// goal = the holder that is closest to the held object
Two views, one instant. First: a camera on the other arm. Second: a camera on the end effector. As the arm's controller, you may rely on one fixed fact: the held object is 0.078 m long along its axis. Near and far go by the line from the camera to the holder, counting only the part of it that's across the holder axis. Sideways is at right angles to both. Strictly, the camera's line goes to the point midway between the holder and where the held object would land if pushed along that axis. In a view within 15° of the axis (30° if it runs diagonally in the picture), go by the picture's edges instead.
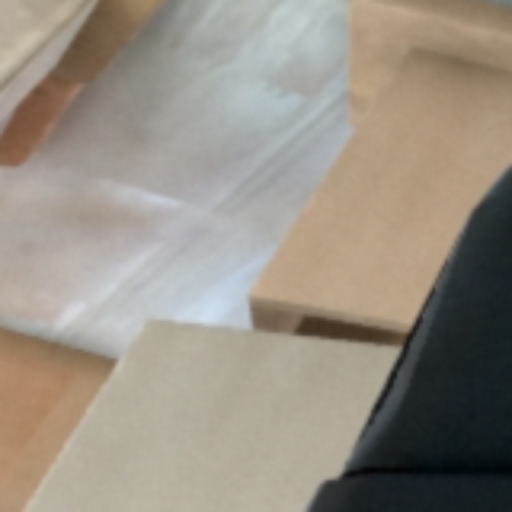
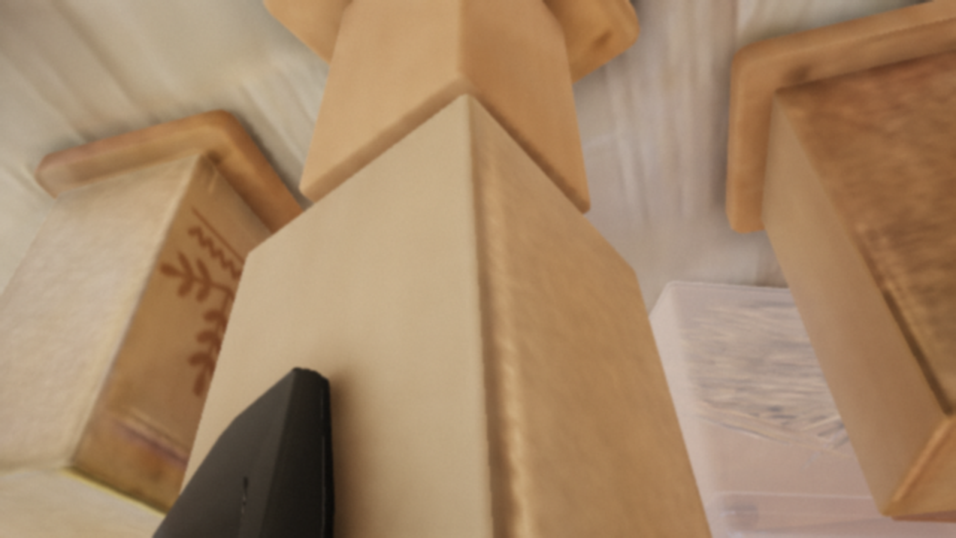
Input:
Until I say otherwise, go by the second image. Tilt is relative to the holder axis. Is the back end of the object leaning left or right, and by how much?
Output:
Right, 2°

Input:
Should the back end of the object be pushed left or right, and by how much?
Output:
Left, 2°

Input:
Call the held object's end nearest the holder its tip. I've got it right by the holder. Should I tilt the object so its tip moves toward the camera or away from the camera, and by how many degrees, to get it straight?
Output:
Tip toward the camera, 3°

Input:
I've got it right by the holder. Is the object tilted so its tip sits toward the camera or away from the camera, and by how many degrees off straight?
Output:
Tip away from the camera, 3°

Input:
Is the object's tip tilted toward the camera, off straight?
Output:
No.

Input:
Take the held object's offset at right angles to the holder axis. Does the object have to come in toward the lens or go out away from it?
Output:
in

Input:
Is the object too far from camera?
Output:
Yes

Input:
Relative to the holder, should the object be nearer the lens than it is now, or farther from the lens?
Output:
Nearer
